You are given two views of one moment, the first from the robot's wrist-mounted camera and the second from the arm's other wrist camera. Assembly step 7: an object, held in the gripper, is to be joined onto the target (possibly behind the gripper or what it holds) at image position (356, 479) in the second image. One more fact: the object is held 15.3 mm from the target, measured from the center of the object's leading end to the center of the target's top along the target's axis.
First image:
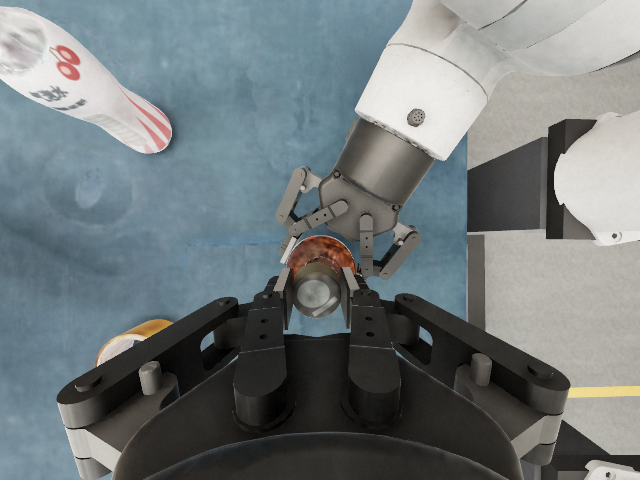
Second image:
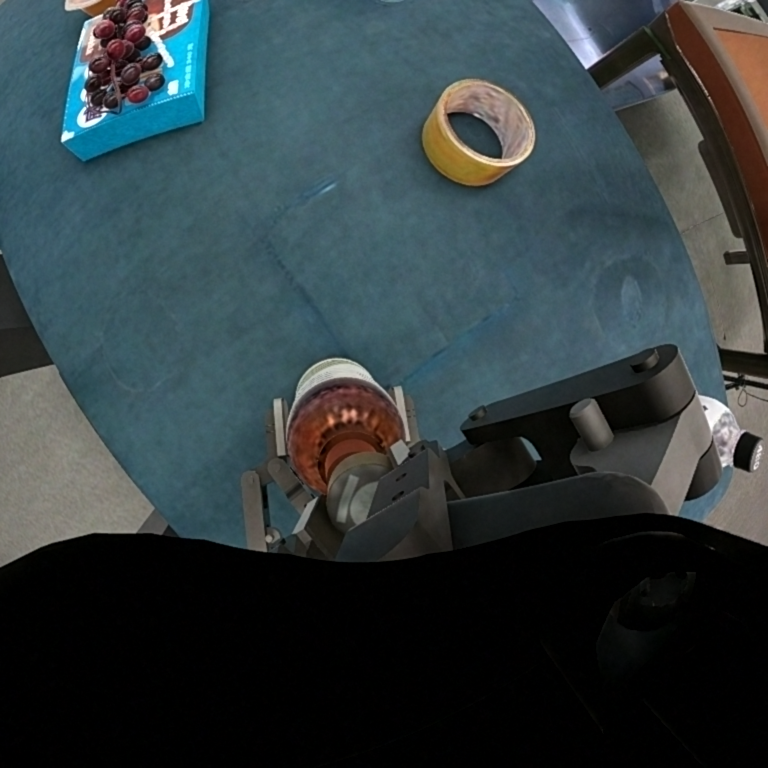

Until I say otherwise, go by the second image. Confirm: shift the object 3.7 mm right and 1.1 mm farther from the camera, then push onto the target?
Not yet. That move goes the wrong way. Swing the object's back end 4° right and 10° farther from the camera, pivoting on its leading end. Shift the object 3.7 mm left and 1.1 mm farther from the camera. Then guide it straight on.
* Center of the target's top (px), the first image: (321, 281)
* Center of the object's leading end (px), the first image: (316, 284)
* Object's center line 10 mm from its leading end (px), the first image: (316, 291)
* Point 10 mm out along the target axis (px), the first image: (322, 283)
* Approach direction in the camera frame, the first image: [-0.02, -0.01, 1.00]
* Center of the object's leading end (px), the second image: (369, 490)
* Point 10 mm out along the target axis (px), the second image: (358, 489)
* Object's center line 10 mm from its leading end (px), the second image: (369, 498)
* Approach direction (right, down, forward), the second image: [-0.17, -0.17, 0.97]
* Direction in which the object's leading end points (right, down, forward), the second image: [-0.05, -0.02, 1.00]
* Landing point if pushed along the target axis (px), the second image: (364, 474)
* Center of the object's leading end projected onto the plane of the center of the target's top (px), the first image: (316, 280)

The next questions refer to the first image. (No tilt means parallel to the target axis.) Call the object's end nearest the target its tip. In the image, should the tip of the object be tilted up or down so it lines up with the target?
down

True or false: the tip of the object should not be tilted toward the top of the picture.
True
